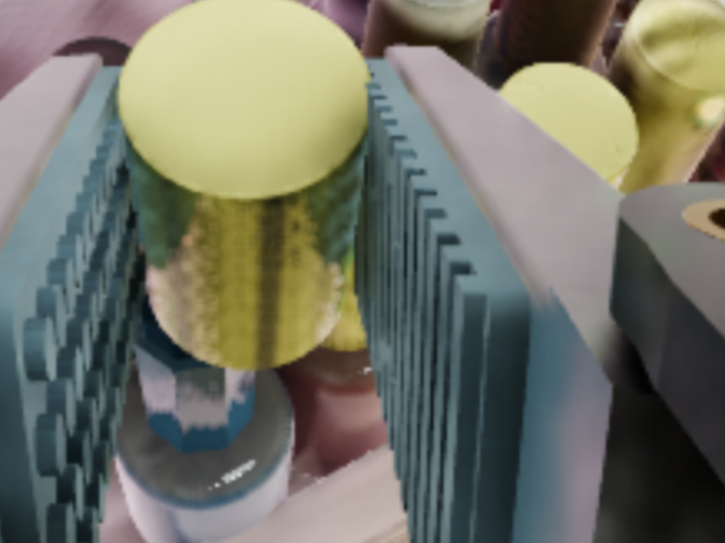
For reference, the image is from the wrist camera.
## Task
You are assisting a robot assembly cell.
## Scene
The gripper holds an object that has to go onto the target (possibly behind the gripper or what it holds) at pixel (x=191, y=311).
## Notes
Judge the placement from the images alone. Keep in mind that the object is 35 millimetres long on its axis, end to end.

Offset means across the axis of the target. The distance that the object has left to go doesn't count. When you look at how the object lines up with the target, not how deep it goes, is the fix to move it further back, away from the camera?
Yes
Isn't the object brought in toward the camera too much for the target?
Yes
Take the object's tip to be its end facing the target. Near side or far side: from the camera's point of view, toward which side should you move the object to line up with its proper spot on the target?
Far side
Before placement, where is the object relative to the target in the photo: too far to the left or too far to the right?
It's too far to the right.
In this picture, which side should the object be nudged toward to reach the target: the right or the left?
It should be nudged toward the left.
